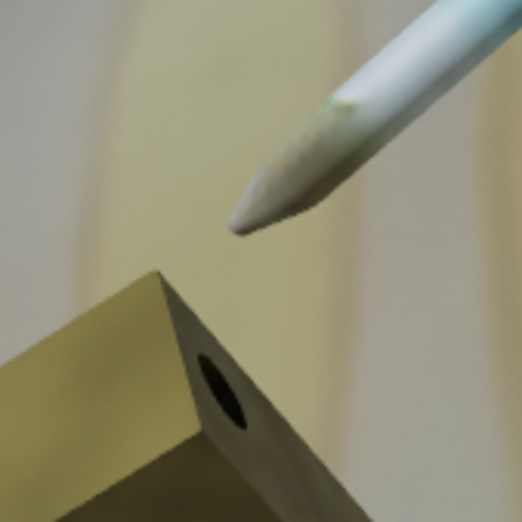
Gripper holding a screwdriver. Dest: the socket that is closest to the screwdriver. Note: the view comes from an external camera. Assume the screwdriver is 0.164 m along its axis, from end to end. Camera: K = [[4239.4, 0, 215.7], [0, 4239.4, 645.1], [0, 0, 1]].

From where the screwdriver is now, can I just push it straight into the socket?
No. Tilt the screwdriver's tail end 9.5° toward the bottom of the picture and 2.5° away from the viewer, pivoting on its leading end. Move the screwdriver 9.8 mm toward the bottom of the picture and 2.4 mm away from the viewer. Then guide it straight in.

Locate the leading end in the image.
(233, 230)

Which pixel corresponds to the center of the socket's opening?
(222, 391)

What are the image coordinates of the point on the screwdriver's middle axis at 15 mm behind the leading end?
(379, 97)

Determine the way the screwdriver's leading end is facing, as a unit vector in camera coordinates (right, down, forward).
[-0.72, 0.63, 0.30]

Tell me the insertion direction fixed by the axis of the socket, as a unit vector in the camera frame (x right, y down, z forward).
[-0.83, 0.50, 0.25]

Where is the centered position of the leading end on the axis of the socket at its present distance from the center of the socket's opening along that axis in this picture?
(307, 338)

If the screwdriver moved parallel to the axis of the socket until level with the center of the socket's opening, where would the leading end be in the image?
(147, 284)

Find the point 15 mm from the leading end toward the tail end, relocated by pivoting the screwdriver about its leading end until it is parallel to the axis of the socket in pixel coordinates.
(401, 124)

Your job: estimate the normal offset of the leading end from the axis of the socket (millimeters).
10.1
